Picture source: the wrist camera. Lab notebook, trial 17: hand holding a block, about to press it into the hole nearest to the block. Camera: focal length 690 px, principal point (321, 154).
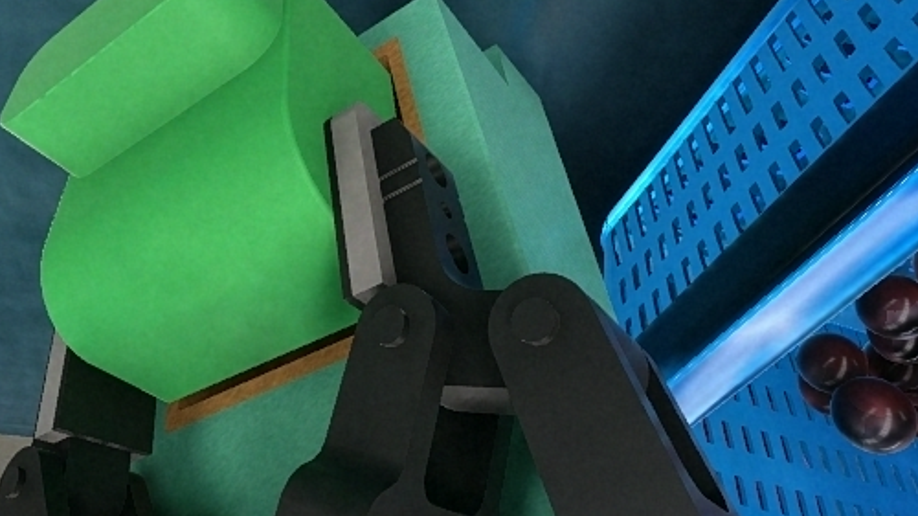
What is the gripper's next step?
Swing the block's back end 4 degrees down in the image and 5 degrees closer to the camera, pivoting on its leading end. Shift the block 5.4 mm farther from the camera. Then guide it straight in.
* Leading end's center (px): (285, 228)
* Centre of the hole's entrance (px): (288, 222)
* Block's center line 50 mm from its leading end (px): (111, 89)
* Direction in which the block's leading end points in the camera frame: [0.61, 0.57, 0.55]
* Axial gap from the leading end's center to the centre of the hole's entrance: 4.3 mm
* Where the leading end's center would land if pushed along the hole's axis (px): (297, 236)
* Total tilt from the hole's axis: 6 degrees
